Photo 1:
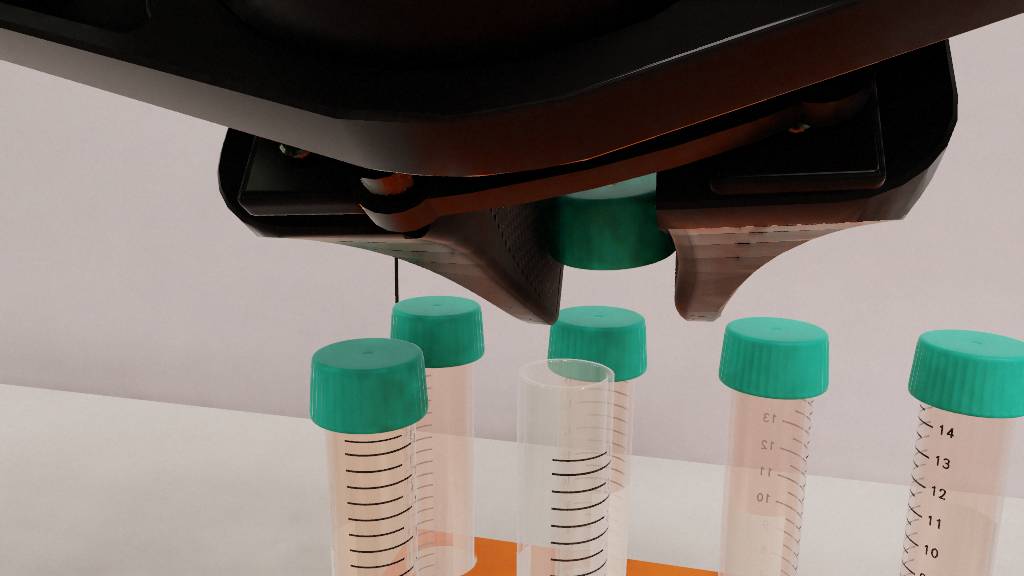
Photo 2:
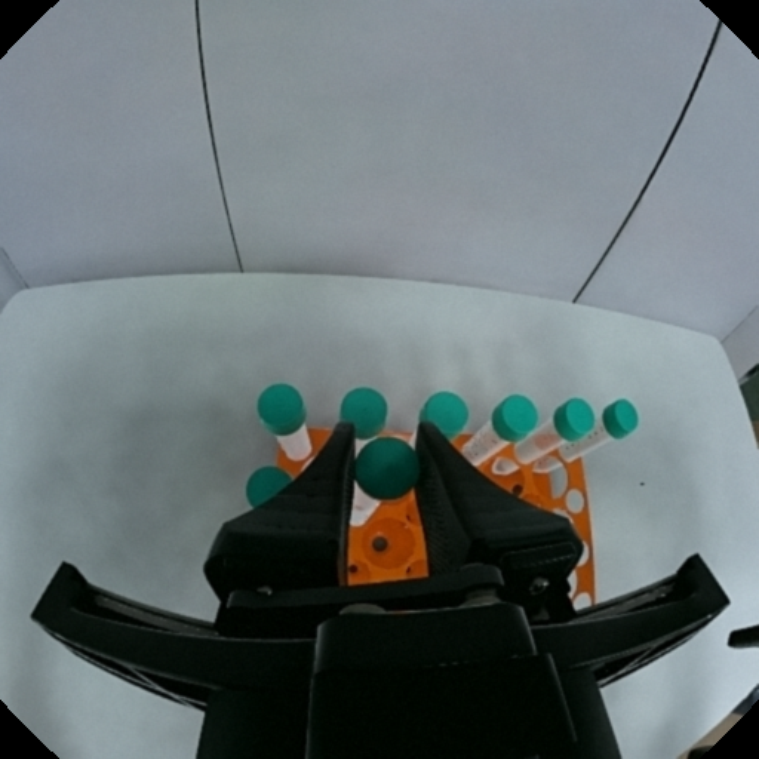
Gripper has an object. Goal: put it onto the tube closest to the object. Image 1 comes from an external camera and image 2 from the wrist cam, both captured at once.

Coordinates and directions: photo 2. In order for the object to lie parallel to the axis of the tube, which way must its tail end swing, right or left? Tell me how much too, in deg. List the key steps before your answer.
Bottom at [385, 469]
10 mm back along its center line: [387, 468]
If it were straight, that would be at [389, 462]
The difference has a component of 2.0 px left
At about 3.25 px/mm, that's 2.0 / 3.25 = 0.6 mm
Its tail end leans asin(0.6 / 10) = 3° that way, so its bottom points right
Answer: 3 deg right

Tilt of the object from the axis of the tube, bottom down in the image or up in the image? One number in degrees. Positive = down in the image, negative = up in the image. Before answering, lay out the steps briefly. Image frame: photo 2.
Bottom at [385, 469]
10 mm back along its center line: [387, 468]
If it were straight, that would be at [389, 462]
The difference has a component of 5.4 px down in the image
At about 3.14 px/mm, that's 5.4 / 3.14 = 1.7 mm
Its tail end leans asin(1.7 / 10) = 10° that way, so its bottom points up in the image
Answer: -10

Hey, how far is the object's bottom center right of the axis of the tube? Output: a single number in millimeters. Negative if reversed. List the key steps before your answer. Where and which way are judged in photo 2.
Bottom at [385, 469], tube at [361, 491]
Gap along the axis ≈ 21.2 mm
Pushed straight on, it lands at [379, 481]
Its miss has a component of 17.6 px right
Scale that way ≈ 2.56 px/mm
Offset = 17.6 / 2.56 = 6.9 mm
Answer: 6.9

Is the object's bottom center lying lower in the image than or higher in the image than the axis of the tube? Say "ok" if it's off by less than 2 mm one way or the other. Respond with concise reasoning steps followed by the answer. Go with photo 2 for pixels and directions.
Bottom at [385, 469], tube at [361, 491]
Gap along the axis ≈ 21.2 mm
Pushed straight on, it lands at [379, 481]
Its miss has a component of 10.0 px up in the image
Scale that way ≈ 2.49 px/mm
Offset = 10.0 / 2.49 = 4.0 mm
Answer: Higher
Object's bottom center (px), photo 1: [613, 248]
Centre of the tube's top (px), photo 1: [566, 372]
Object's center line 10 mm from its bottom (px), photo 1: [610, 190]
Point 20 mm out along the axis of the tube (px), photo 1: [568, 257]
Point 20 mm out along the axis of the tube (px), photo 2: [364, 481]
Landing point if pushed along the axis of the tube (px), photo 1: [609, 368]

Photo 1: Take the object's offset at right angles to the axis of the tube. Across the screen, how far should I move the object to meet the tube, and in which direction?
7.4 mm to the left

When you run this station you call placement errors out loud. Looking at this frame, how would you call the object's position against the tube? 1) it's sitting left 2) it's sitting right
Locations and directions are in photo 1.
2
